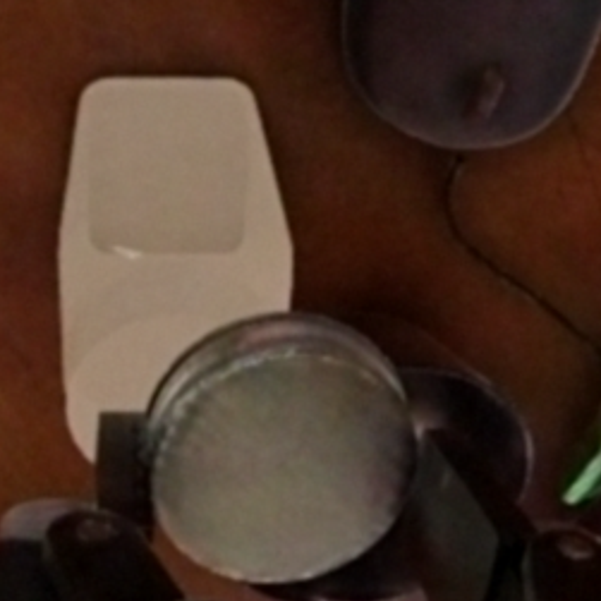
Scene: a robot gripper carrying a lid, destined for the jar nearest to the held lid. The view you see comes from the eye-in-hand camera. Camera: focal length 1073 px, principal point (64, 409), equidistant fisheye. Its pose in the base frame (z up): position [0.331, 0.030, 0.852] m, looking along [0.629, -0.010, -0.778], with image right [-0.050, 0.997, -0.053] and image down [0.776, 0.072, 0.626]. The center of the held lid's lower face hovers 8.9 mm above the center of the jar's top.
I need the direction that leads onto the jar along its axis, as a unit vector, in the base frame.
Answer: [0.00, 0.00, -1.00]
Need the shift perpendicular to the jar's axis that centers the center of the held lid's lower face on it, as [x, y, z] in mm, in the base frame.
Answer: [3.1, -15.3, 0.0]
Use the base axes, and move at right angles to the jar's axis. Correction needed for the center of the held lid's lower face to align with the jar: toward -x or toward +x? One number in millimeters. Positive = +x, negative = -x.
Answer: 3.1
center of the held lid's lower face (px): (275, 436)
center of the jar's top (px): (177, 409)
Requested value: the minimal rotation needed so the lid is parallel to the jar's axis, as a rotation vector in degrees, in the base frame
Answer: [1, 9, 0]
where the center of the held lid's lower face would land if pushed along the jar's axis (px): (269, 401)
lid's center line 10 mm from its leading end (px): (284, 469)
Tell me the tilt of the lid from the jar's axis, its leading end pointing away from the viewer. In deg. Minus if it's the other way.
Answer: 9
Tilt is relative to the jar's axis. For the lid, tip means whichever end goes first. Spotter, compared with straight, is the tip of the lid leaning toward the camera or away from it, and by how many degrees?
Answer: Away from the camera, 9°
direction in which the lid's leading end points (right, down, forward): [0.02, -0.49, 0.87]
